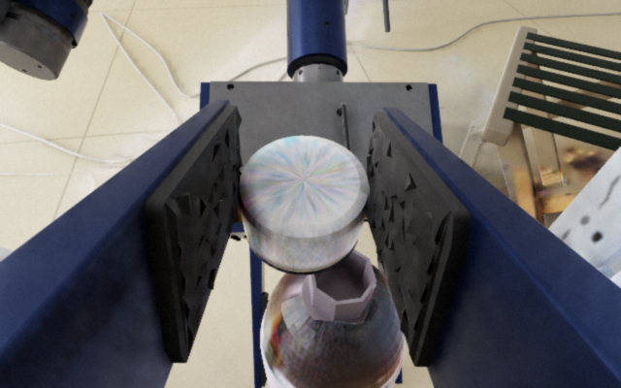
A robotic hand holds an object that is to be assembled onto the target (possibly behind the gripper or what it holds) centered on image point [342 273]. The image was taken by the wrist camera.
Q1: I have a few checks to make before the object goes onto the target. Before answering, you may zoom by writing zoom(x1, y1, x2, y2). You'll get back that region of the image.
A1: zoom(160, 100, 440, 380)
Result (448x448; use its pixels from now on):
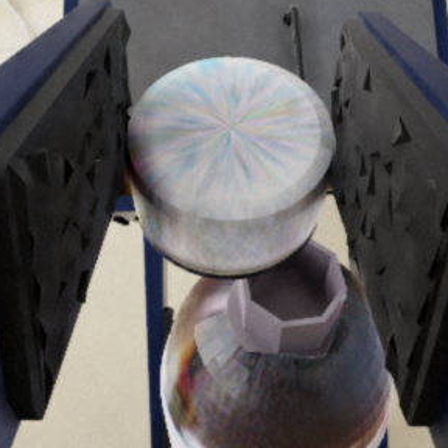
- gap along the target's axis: 46 mm

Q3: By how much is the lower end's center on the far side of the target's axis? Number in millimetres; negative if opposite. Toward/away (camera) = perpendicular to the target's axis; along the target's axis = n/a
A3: -12

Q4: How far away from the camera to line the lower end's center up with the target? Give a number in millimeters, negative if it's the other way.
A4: +12

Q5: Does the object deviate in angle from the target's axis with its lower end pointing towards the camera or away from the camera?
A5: away

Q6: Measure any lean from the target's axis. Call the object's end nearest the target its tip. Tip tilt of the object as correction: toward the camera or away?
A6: As correction, the tip should be tilted 6.2° toward the camera.
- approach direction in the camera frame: [-0.03, 0.67, 0.74]

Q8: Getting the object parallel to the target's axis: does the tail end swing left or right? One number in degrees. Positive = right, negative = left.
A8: -0.7
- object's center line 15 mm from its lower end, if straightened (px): (230, 132)
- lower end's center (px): (228, 192)
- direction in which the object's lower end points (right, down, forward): [-0.03, 0.59, 0.81]
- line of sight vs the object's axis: 32.0 degrees
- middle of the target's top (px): (292, 277)
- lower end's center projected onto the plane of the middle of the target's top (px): (226, 316)
